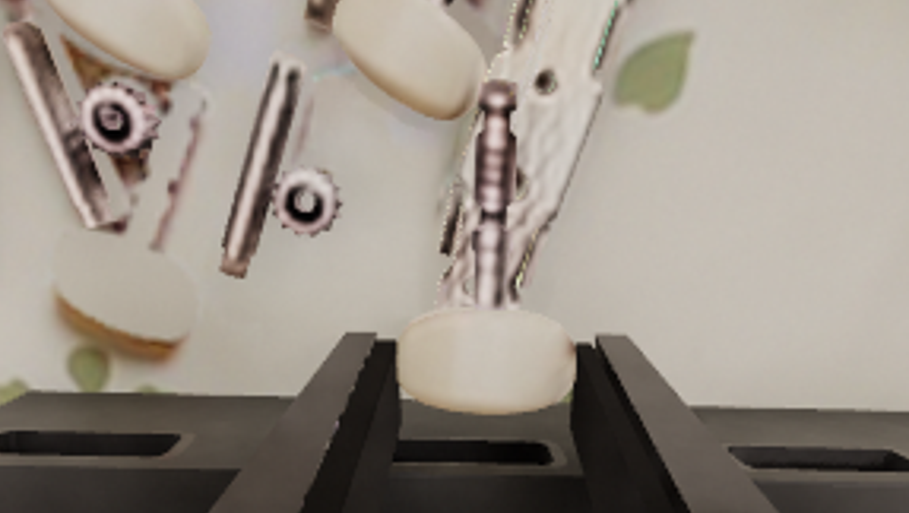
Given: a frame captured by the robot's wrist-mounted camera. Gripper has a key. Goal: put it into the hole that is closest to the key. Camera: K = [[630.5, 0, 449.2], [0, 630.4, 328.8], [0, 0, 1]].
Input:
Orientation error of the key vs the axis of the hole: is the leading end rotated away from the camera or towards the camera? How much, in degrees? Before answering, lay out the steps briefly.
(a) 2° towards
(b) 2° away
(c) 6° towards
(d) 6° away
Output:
If it were straight, the key would be seen about 70° from end-on
It's seen about 76° from end-on
Its tail end leans 76 - 70 = 6° away from the camera, so its leading end points towards the camera
Answer: c
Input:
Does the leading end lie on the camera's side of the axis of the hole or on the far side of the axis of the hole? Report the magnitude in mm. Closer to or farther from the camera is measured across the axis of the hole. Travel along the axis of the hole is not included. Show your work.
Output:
Leading end at (483, 410), hole at (459, 451)
Gap along the axis ≈ 6.1 mm
Pushed straight in, it lands at (481, 453)
Its miss has a component of 1.3 px towards the camera
Scale that way ≈ 2.98 px/mm
Offset = 1.3 / 2.98 = 0.4 mm
Answer: Camera's side, 0.4 mm
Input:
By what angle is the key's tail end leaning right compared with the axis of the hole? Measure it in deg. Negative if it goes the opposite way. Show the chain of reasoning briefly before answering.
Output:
Leading end at (483, 410)
30 mm back along its center line: (491, 179)
If it were straight, that would be at (494, 178)
The difference has a component of 2.5 px left
At about 8.03 px/mm, that's 2.5 / 8.03 = 0.3 mm
Its tail end leans asin(0.3 / 30) = 1° that way, so its leading end points right
Answer: -1
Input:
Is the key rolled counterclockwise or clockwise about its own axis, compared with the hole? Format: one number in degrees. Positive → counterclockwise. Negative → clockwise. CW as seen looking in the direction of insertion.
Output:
-3
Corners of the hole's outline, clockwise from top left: (369, 438), (545, 441), (556, 465), (363, 461)
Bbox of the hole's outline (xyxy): [363, 438, 556, 465]
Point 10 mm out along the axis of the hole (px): (462, 380)
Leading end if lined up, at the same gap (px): (461, 408)
